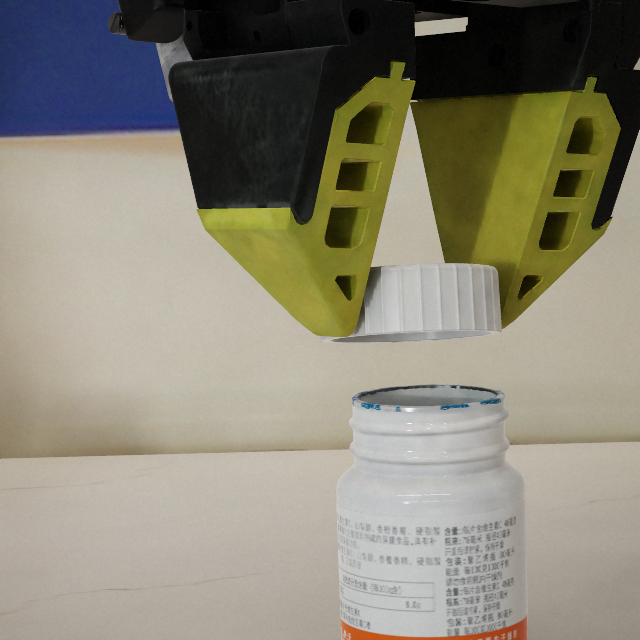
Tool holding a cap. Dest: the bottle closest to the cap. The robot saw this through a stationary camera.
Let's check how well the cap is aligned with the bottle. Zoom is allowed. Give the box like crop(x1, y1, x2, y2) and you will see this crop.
crop(220, 170, 600, 550)
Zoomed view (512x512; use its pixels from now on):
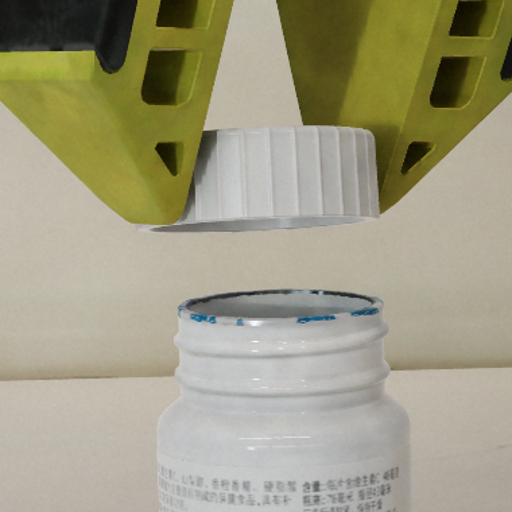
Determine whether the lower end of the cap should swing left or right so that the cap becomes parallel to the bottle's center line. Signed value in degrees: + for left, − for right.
1
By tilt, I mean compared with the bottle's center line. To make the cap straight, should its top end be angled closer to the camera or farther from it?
It should be angled closer to the camera.
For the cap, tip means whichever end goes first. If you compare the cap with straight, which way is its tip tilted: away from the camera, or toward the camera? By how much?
Toward the camera, 10 degrees
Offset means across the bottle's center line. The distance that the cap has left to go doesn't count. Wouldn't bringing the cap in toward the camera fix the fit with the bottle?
Yes
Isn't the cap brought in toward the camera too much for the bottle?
No
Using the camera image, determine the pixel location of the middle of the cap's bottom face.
(257, 225)
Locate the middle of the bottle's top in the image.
(280, 303)
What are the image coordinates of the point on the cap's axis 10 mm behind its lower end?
(254, 167)
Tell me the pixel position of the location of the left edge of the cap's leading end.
(135, 231)
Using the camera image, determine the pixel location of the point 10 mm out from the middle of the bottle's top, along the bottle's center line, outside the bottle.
(279, 245)
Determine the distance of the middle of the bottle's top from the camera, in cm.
50.3 cm
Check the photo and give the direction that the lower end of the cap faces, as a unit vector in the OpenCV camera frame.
[0.05, 1.00, -0.06]
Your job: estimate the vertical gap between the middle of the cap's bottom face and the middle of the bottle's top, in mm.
13
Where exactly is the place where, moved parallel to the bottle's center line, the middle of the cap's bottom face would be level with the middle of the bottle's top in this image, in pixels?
(259, 299)
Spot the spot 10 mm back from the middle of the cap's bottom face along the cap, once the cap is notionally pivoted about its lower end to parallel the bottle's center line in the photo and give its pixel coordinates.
(256, 167)
